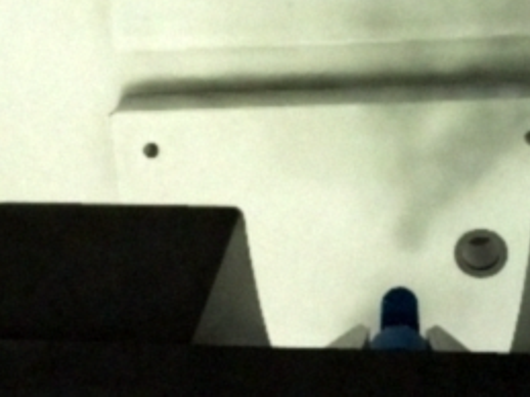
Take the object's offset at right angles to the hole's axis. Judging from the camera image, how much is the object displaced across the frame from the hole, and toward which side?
19.6 mm toward the left
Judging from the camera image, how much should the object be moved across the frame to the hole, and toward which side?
19.6 mm toward the right
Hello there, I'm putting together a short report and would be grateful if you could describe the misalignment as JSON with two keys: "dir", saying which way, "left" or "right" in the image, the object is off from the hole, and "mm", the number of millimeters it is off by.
{"dir": "left", "mm": 19.6}
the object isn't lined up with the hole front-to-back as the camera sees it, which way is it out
back, away from the camera
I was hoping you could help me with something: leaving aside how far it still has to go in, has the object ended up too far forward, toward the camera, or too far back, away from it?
back
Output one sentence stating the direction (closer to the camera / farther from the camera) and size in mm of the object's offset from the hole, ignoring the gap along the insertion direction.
The object is 1.6 mm farther from the camera.
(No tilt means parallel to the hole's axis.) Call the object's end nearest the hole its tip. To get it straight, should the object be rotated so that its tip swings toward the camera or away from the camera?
Toward the camera
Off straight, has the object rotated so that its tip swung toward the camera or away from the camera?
Away from the camera
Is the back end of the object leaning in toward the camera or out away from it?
toward
